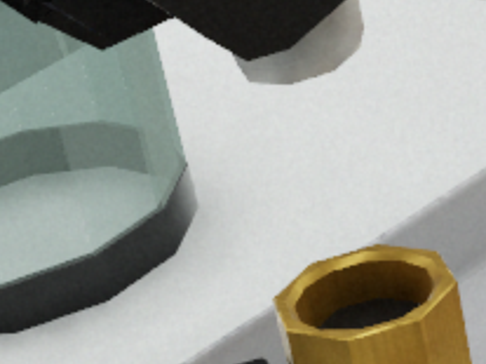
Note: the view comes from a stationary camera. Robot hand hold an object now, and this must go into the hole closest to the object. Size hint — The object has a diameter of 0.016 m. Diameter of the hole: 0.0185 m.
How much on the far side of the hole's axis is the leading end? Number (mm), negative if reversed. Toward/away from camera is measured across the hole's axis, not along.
1.2
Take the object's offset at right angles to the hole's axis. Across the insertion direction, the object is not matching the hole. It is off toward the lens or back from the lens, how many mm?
Back from the lens, 1.2 mm.
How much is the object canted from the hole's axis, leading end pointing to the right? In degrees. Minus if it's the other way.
0
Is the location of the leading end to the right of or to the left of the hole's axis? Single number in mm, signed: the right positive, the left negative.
-1.9
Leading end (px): (300, 59)
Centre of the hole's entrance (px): (362, 289)
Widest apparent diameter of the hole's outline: 147 px
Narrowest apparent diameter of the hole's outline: 69 px
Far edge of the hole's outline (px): (355, 255)
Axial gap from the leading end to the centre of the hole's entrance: 33.8 mm
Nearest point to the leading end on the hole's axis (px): (315, 59)
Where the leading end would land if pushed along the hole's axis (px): (348, 288)
